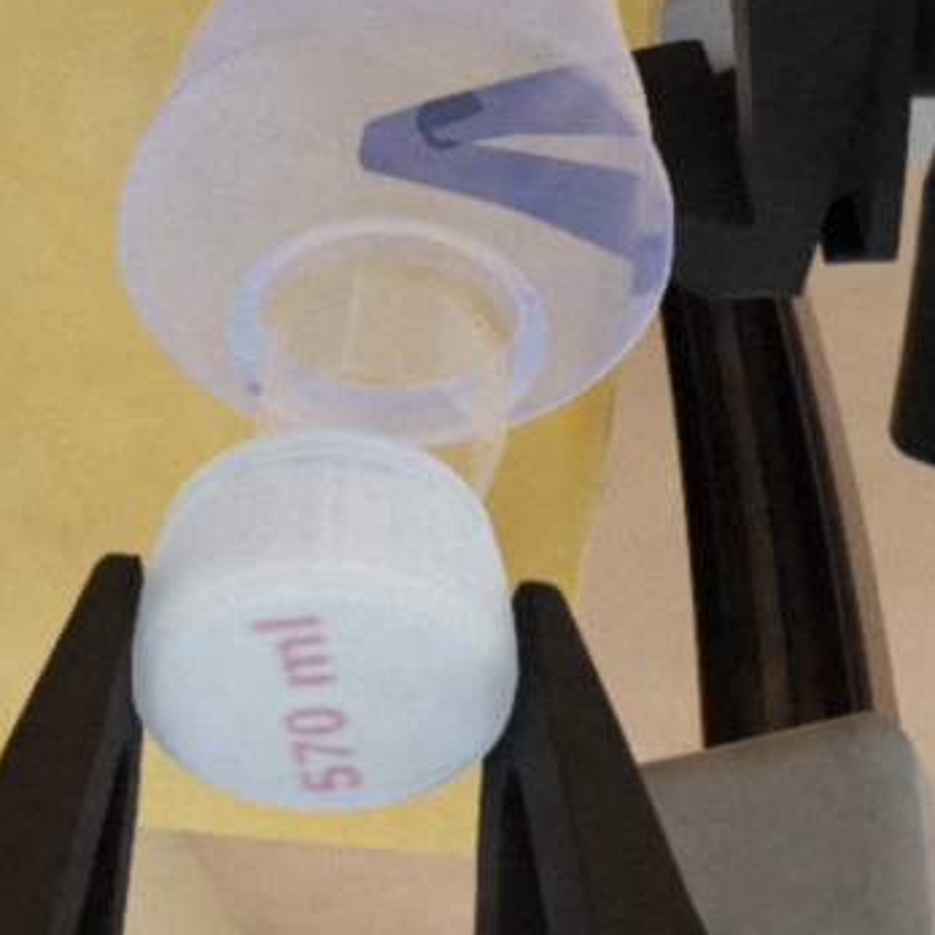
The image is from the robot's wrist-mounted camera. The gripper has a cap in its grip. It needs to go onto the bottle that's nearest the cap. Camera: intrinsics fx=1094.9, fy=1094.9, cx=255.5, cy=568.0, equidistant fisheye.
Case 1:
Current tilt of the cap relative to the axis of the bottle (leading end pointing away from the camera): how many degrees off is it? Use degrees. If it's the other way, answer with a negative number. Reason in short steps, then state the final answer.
If it were straight, the cap would be seen about 56° from end-on
It's seen about 43° from end-on
Its back end leans 56 - 43 = 13° nearer to the camera, so its leading end points further from the camera
Answer: 13
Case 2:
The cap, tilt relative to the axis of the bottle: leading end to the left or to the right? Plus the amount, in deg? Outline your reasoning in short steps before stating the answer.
Leading end at [326, 559]
10 mm back along its center line: [324, 637]
If it were straight, that would be at [314, 650]
The difference has a component of 9.0 px to the right
At about 11.2 px/mm, that's 9.0 / 11.2 = 0.8 mm
Its back end leans asin(0.8 / 10) = 5° that way, so its leading end points to the left
Answer: 5 deg left
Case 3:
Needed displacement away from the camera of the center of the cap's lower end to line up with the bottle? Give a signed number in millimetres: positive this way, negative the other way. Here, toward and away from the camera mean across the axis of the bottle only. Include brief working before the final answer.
Leading end at [326, 559], bottle at [374, 455]
Gap along the axis ≈ 16.2 mm
Pushed straight on, it lands at [344, 431]
Its miss has a component of 19.9 px nearer to the camera
Scale that way ≈ 6.16 px/mm
Offset = 19.9 / 6.16 = 3.2 mm
Answer: 3.2
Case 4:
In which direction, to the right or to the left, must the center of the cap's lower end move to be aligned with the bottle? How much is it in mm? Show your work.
Leading end at [326, 559], bottle at [374, 455]
Gap along the axis ≈ 16.2 mm
Pushed straight on, it lands at [344, 431]
Its miss has a component of 33.4 px to the left
Scale that way ≈ 9.54 px/mm
Offset = 33.4 / 9.54 = 3.5 mm
Answer: 3.5 mm right
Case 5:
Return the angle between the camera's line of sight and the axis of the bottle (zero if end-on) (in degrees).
50
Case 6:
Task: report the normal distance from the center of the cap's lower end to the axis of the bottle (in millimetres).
4.8
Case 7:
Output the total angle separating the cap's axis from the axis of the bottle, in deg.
14
